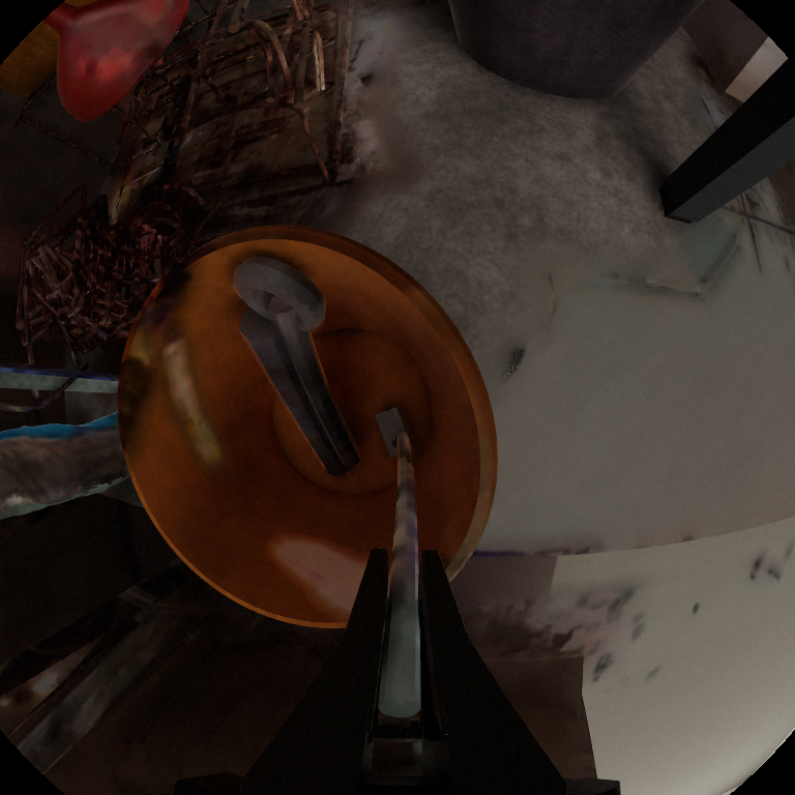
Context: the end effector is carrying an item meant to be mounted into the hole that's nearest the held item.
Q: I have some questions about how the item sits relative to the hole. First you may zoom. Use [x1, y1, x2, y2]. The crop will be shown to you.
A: [340, 370, 450, 480]
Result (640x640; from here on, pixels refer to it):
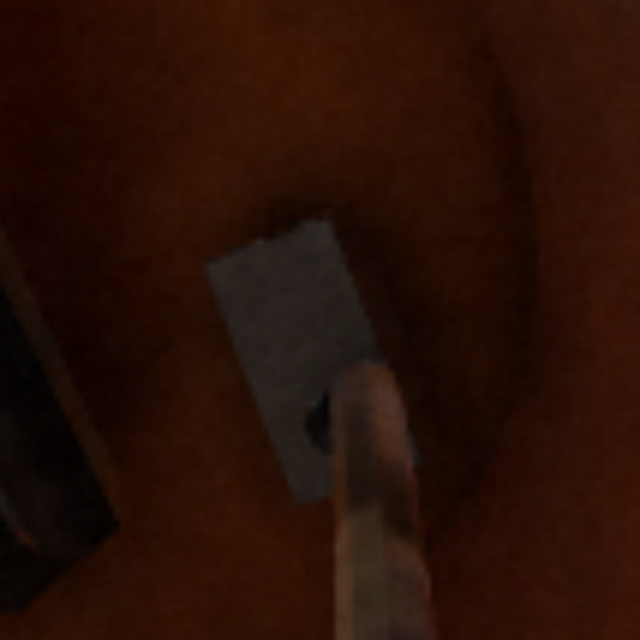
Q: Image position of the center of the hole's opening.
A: (342, 423)
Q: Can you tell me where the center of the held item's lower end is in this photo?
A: (366, 394)
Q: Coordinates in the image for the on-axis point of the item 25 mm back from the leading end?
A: (365, 446)
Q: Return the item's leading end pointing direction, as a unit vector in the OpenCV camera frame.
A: [0.02, -0.17, 0.98]
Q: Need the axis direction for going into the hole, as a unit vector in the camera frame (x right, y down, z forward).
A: [0.14, -0.05, 0.99]
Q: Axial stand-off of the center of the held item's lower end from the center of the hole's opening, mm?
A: Unclear from nearly end-on: probably 0 to 12 mm. A side view would help.
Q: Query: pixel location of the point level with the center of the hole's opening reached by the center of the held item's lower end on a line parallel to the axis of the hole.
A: (369, 390)
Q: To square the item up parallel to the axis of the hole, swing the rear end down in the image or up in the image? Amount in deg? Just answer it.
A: 7.2° up
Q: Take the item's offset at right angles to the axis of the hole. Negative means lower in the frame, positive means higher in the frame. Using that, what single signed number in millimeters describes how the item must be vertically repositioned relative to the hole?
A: -5.1 mm
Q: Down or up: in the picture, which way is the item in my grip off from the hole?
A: up
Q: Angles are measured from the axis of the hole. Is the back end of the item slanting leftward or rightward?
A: It slants rightward.
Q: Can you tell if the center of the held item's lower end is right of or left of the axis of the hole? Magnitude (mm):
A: 4.1 mm right
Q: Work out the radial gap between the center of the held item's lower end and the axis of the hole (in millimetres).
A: 6.5
